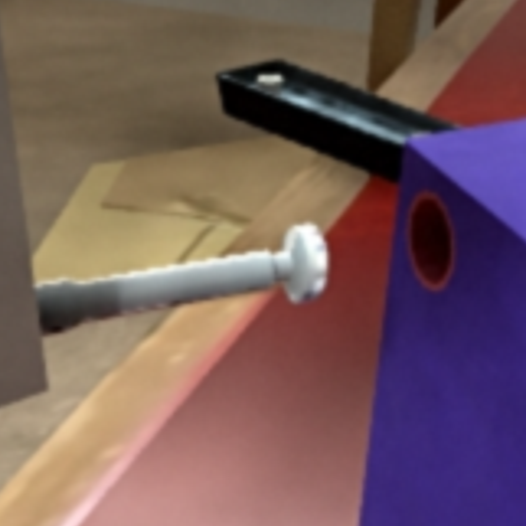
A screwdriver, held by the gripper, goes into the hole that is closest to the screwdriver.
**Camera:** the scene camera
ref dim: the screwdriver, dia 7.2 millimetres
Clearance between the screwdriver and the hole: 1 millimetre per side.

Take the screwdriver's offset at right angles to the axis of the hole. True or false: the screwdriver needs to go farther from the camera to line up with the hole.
True
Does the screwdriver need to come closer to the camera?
No.
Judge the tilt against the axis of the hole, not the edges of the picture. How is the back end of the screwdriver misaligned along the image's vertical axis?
Tilted up
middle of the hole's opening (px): (430, 240)
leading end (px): (316, 261)
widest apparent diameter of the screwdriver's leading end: 75 px
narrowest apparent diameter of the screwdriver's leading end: 27 px
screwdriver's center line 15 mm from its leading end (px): (133, 293)
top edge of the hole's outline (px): (424, 197)
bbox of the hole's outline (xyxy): [410, 197, 451, 283]
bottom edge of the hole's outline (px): (436, 284)
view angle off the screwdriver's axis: 71°
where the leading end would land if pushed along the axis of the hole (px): (444, 232)
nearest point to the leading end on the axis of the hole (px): (303, 269)
